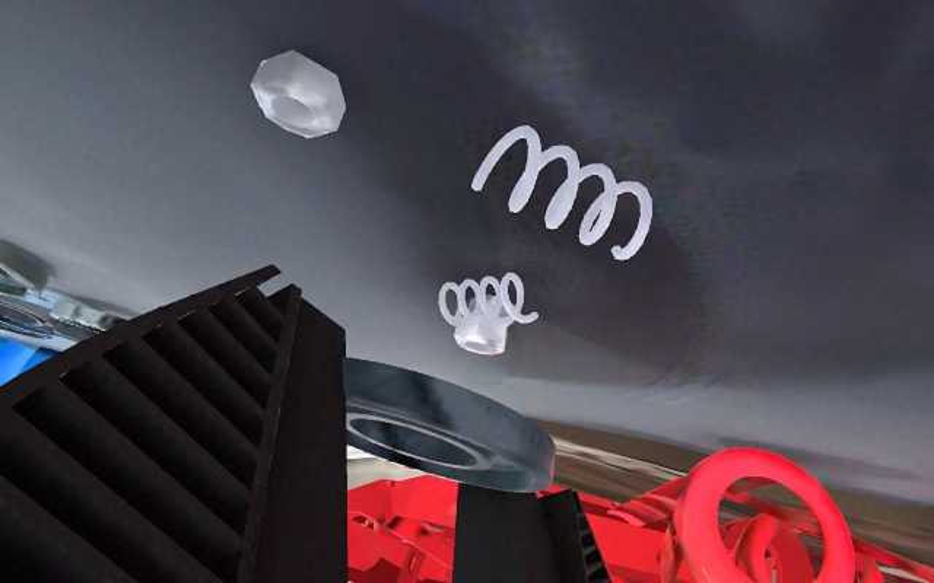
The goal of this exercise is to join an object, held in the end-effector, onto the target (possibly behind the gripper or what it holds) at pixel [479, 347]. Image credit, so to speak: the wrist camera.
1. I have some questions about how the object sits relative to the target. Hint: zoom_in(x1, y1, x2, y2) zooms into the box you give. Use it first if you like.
zoom_in(160, 143, 600, 583)
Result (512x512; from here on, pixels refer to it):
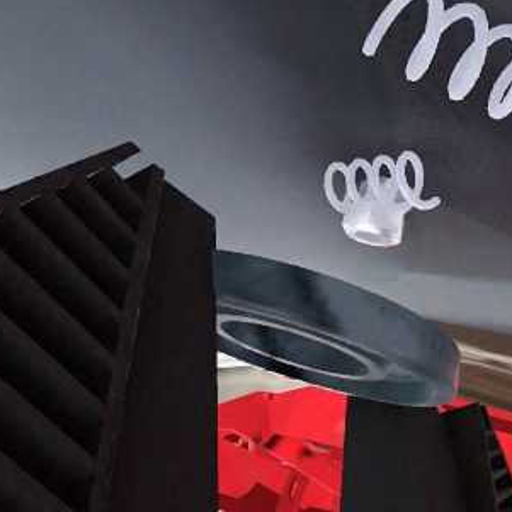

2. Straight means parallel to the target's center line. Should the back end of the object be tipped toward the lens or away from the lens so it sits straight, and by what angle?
Away from the lens, 5°

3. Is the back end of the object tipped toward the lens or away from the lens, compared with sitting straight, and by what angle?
Toward the lens, 5°

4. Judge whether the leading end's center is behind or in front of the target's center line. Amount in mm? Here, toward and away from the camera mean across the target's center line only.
in front, 0.4 mm

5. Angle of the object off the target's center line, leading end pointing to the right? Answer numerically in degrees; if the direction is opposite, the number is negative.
3

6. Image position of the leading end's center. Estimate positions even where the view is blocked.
(305, 317)

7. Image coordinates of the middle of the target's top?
(371, 237)

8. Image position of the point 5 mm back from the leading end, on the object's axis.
(294, 349)

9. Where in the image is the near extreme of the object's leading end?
(310, 269)

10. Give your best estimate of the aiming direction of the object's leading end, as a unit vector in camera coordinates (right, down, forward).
[0.27, -0.85, 0.46]

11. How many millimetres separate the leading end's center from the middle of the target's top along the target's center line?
14.7 mm

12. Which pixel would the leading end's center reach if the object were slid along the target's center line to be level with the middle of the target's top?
(328, 226)

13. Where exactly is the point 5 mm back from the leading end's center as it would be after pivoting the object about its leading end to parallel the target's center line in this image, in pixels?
(296, 350)
